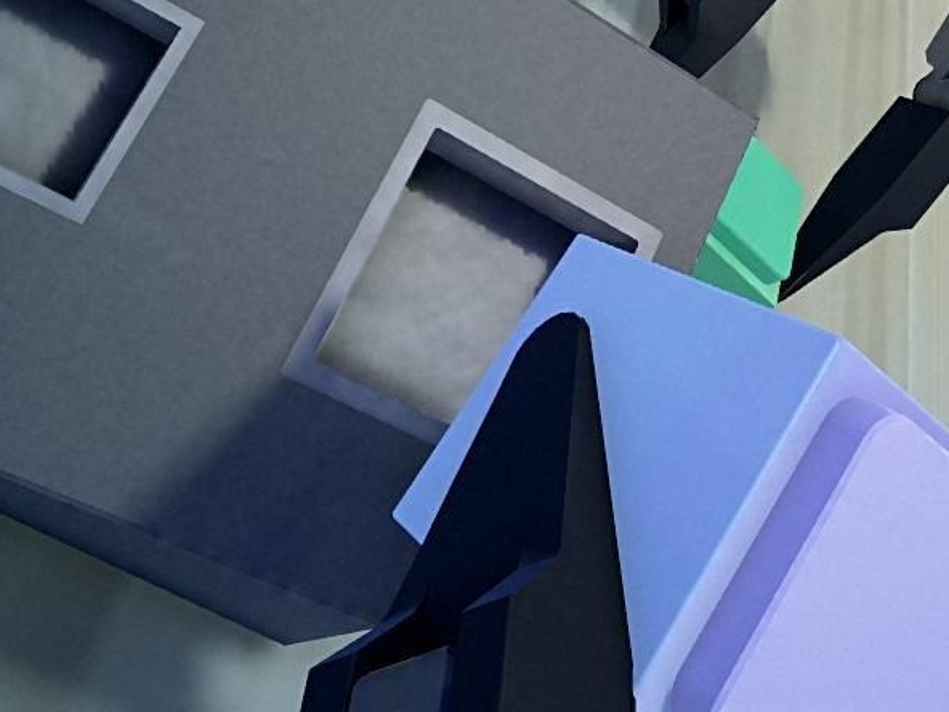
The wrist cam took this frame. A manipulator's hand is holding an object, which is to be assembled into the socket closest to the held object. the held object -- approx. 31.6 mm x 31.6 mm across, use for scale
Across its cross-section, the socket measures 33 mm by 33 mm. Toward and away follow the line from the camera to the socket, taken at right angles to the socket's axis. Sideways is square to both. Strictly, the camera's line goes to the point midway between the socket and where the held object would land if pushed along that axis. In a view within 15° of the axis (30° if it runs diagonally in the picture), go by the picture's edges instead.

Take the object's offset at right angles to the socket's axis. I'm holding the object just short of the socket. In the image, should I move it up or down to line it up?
up

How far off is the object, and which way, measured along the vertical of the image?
11.6 mm toward the bottom

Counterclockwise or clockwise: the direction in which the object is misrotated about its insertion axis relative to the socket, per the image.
clockwise

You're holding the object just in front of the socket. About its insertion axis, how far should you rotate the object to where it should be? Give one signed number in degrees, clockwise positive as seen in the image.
-6°

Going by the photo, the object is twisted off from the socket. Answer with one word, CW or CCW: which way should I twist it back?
CCW

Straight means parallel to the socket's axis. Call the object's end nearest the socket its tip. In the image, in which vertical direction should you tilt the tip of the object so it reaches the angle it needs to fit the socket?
Down

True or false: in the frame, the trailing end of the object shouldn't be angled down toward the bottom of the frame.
True

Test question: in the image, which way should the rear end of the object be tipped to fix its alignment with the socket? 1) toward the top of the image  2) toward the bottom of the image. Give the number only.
1

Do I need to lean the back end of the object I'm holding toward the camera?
Yes.

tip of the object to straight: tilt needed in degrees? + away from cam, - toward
+12°

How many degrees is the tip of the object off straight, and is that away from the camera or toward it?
12°, toward the camera
